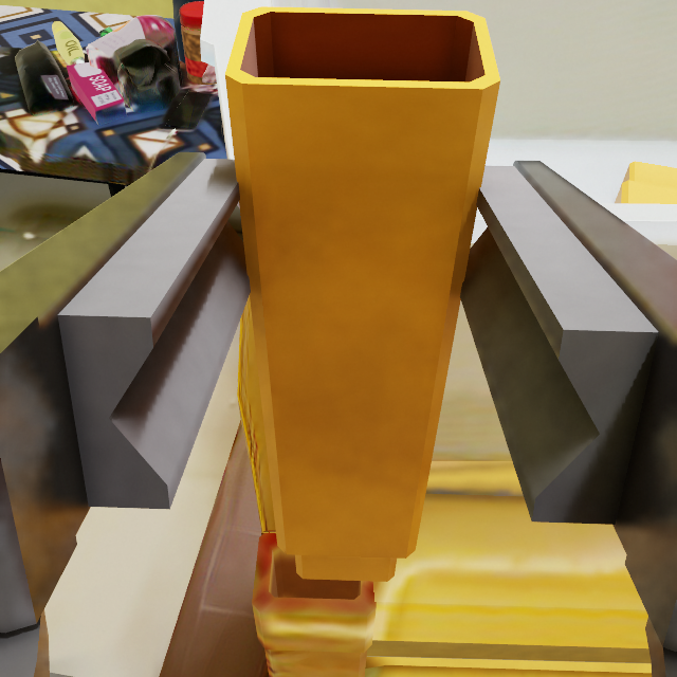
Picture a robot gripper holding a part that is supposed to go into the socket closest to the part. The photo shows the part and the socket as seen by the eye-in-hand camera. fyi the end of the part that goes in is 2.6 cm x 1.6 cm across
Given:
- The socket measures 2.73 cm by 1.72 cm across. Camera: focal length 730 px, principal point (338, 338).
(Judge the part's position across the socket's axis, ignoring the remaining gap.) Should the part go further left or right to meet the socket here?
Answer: left
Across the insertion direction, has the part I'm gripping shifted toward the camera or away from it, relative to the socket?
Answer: It has shifted toward the camera.
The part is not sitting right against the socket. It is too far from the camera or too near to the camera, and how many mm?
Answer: Too near to the camera, by 5.6 mm.
